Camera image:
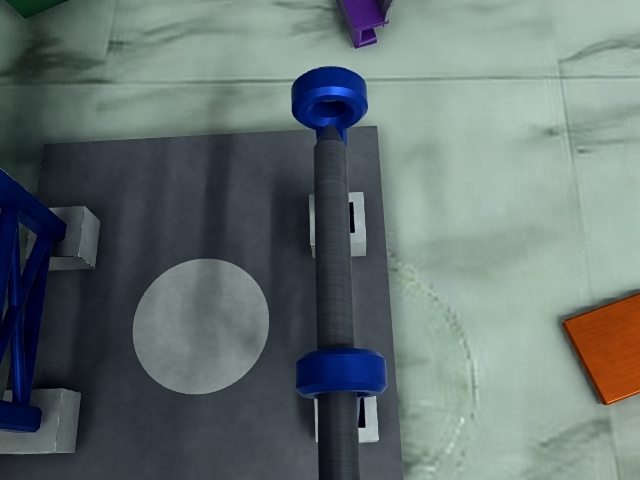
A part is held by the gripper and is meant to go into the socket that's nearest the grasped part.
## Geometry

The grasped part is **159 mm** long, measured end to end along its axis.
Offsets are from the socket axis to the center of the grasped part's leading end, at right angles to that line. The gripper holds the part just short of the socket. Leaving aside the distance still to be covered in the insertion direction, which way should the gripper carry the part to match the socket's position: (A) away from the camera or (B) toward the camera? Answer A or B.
B
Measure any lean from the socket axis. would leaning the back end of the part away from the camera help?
yes
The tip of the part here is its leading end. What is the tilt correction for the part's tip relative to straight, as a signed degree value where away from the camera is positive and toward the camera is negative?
-3°
